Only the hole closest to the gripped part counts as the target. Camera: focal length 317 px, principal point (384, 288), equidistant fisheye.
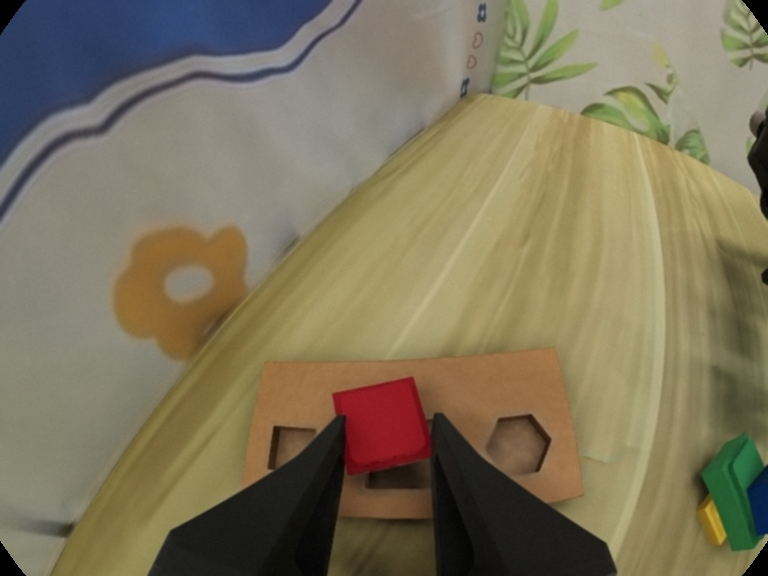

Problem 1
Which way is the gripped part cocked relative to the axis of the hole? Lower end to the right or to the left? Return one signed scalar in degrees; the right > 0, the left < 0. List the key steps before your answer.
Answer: Lower end at (382, 429)
10 mm back along its center line: (382, 424)
If it were straight, that would be at (378, 422)
The difference has a component of 3.6 px to the right
At about 2.75 px/mm, that's 3.6 / 2.75 = 1.3 mm
Its top leans asin(1.3 / 10) = 7° that way, so its lower end points to the left
So: -7

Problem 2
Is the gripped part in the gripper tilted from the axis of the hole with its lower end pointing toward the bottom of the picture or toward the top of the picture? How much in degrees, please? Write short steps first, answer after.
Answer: Lower end at (382, 429)
10 mm back along its center line: (382, 424)
If it were straight, that would be at (378, 422)
The difference has a component of 1.5 px toward the bottom of the picture
At about 2.6 px/mm, that's 1.5 / 2.6 = 0.6 mm
Its top leans asin(0.6 / 10) = 3° that way, so its lower end points toward the top of the picture
So: up, 3°

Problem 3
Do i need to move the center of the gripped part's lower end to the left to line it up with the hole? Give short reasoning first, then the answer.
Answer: Lower end at (382, 429), hole at (402, 453)
Gap along the axis ≈ 26.1 mm
Pushed straight in, it lands at (390, 442)
Its miss has a component of 12.2 px to the left
Scale that way ≈ 2.17 px/mm
Offset = 12.2 / 2.17 = 5.6 mm
So: no

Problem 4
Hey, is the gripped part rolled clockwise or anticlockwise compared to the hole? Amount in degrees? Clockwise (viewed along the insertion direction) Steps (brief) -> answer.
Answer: Across its lower end, its midline runs from (342, 437) to (421, 419)
Matched to the hole, that would run from (341, 427) to (423, 429)
So it's rolled about 14° anticlockwise
So: anticlockwise, 14°

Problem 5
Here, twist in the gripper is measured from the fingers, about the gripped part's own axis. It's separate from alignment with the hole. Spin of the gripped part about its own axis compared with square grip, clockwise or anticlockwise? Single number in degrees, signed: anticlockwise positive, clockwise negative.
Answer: +16

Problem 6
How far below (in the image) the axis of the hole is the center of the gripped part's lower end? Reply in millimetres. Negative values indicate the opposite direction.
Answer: -6.0

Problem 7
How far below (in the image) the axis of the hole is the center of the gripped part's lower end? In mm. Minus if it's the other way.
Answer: -6.0
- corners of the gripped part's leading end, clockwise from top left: (335, 399), (411, 383), (432, 457), (350, 476)
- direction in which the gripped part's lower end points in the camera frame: [0.00, 0.59, 0.81]
